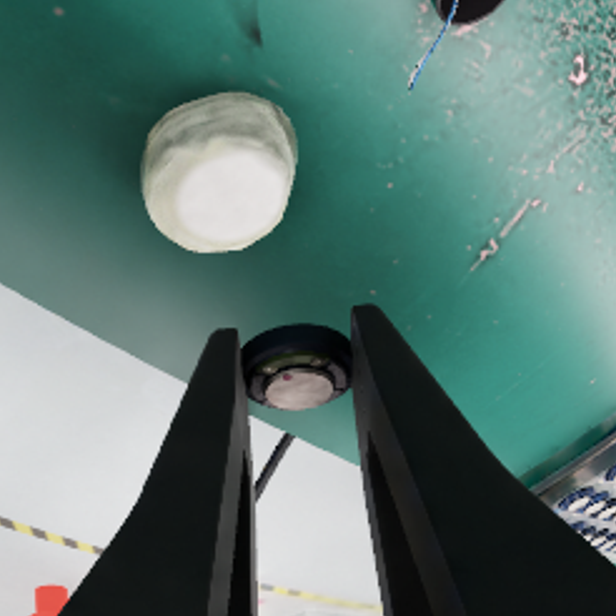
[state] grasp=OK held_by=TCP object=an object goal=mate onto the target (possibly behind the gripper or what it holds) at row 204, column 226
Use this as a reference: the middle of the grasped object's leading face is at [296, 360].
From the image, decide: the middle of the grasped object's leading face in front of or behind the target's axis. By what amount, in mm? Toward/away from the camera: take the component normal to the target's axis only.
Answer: Behind, 5 mm
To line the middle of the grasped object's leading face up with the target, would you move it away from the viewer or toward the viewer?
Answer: Toward
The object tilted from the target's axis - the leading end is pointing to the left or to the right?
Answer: Right
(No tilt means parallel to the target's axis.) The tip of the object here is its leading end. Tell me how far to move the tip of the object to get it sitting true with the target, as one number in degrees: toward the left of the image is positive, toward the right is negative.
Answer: 9°
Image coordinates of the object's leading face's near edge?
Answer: [286, 324]
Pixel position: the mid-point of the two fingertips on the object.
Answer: [295, 348]
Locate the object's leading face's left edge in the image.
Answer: [237, 369]
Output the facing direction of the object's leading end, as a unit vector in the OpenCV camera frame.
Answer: [-0.06, -0.70, 0.72]
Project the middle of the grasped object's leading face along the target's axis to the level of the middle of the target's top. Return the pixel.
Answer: [251, 219]
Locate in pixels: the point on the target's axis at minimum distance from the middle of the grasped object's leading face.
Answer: [266, 347]
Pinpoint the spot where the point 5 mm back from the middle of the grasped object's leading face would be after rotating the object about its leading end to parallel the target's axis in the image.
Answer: [305, 390]
